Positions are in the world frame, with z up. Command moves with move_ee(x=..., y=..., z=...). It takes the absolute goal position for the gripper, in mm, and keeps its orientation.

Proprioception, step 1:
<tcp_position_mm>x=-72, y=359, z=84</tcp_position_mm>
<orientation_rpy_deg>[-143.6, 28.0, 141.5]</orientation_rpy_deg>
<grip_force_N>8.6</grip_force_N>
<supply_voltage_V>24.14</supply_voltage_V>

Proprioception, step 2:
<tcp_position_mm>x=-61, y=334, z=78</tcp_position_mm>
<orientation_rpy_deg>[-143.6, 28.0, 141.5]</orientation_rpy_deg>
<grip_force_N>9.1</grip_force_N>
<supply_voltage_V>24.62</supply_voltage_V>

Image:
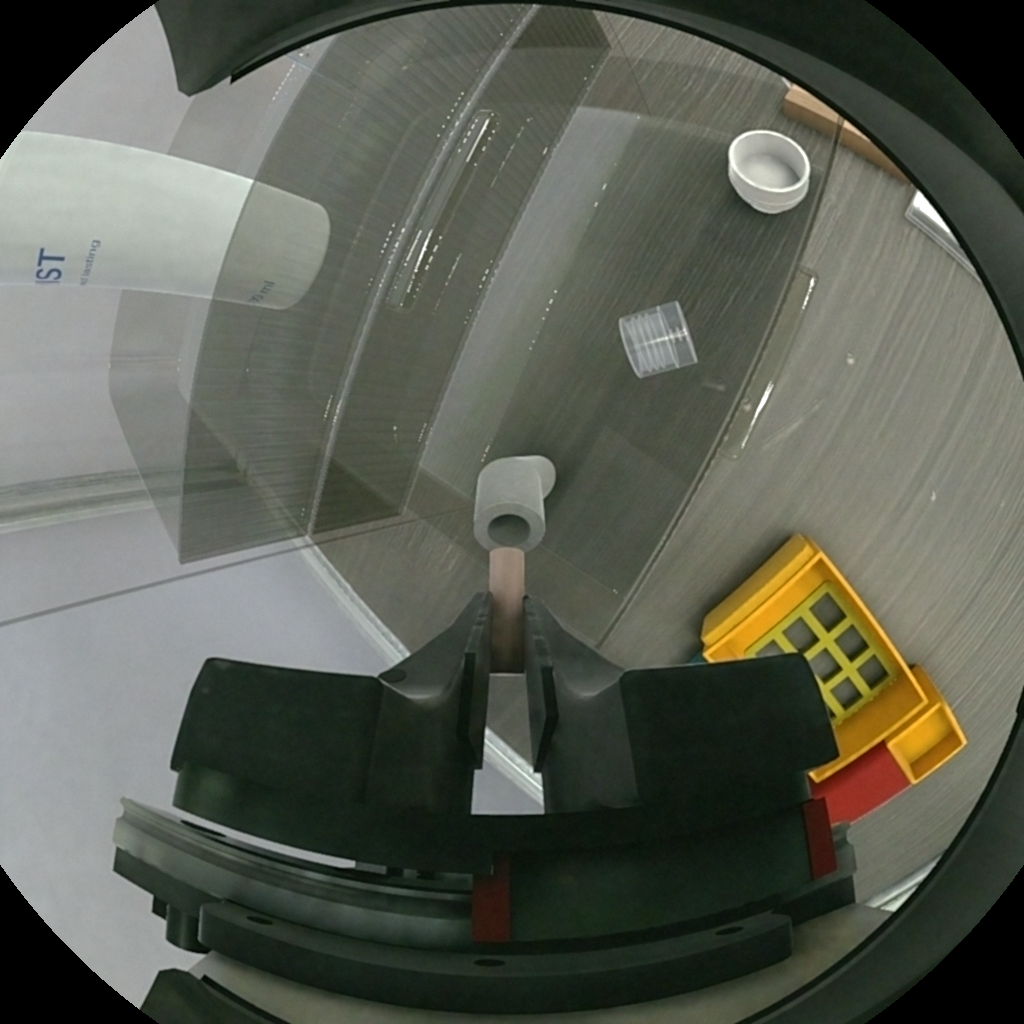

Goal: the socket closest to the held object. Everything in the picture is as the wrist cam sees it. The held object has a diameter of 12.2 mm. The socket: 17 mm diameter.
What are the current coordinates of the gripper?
x=-61, y=334, z=78
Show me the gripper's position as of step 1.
x=-72, y=359, z=84
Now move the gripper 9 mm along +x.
move_ee(x=-52, y=334, z=78)
